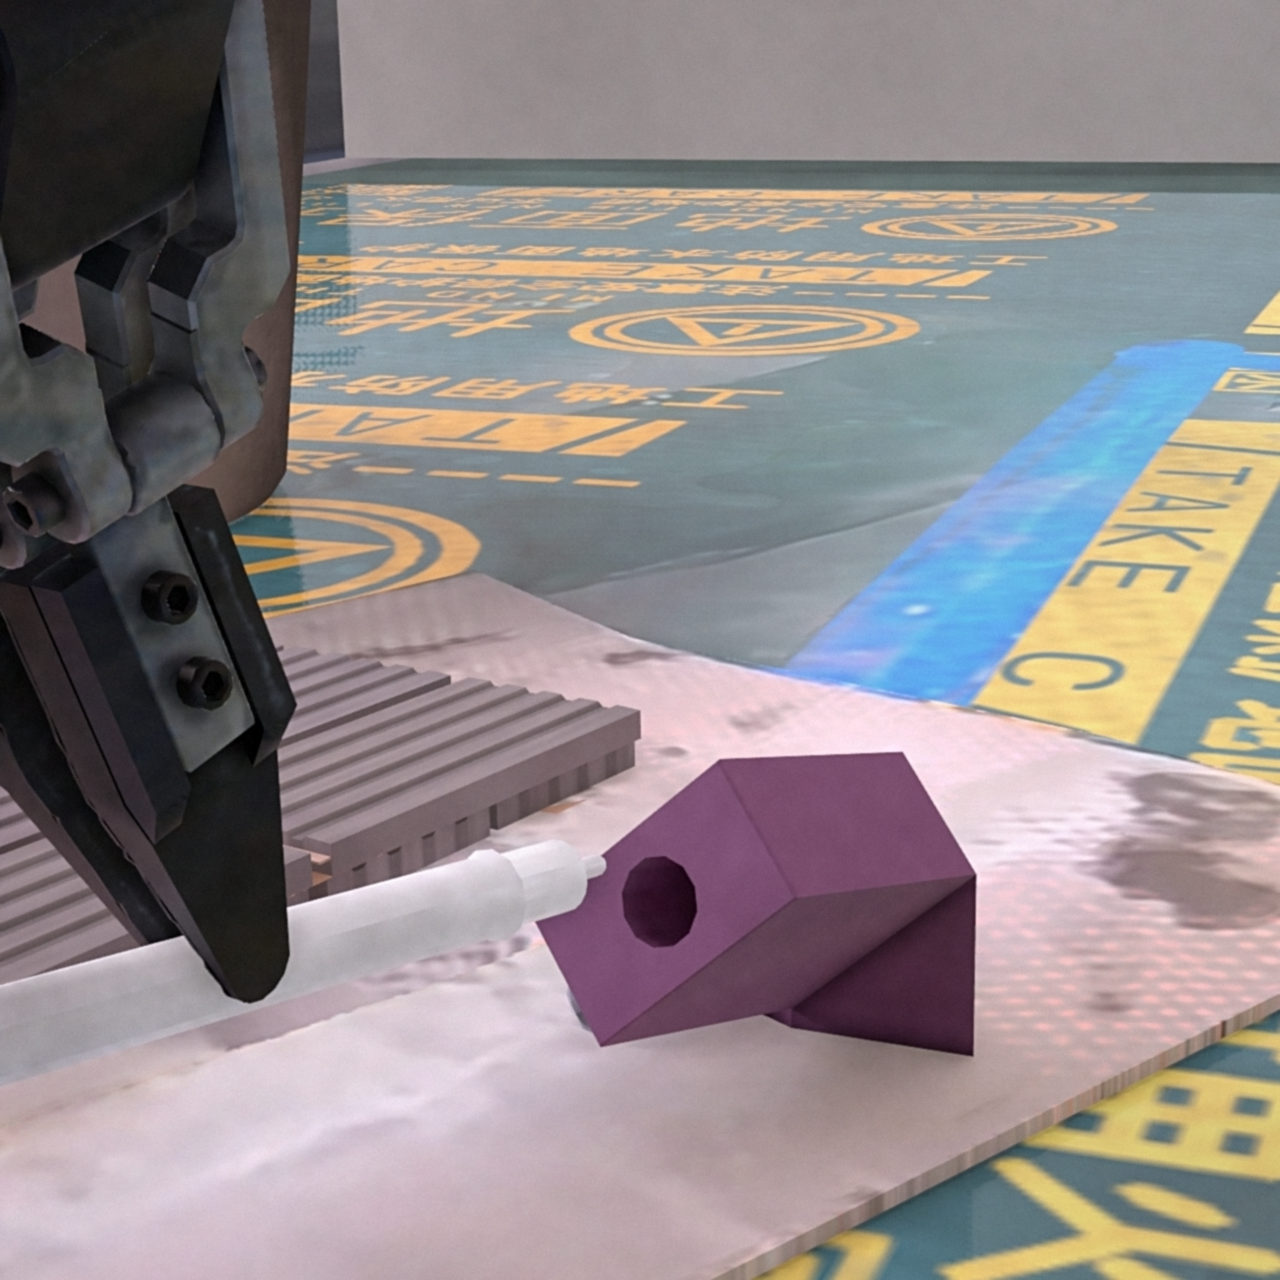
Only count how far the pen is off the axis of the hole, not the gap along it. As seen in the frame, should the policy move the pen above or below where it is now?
Below

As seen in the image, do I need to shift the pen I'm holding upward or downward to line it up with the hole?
downward

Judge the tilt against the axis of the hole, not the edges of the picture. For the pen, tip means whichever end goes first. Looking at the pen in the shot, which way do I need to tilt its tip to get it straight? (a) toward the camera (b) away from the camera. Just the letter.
b

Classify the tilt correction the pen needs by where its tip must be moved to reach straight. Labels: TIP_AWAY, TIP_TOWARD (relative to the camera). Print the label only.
TIP_AWAY

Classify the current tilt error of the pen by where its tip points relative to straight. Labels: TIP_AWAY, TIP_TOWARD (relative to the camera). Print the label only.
TIP_TOWARD

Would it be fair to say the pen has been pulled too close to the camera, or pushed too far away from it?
pulled

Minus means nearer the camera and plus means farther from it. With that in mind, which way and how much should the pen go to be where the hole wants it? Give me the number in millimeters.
+1.8 mm

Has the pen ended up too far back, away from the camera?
No

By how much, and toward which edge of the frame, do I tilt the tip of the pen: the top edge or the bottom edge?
7.0° toward the bottom edge
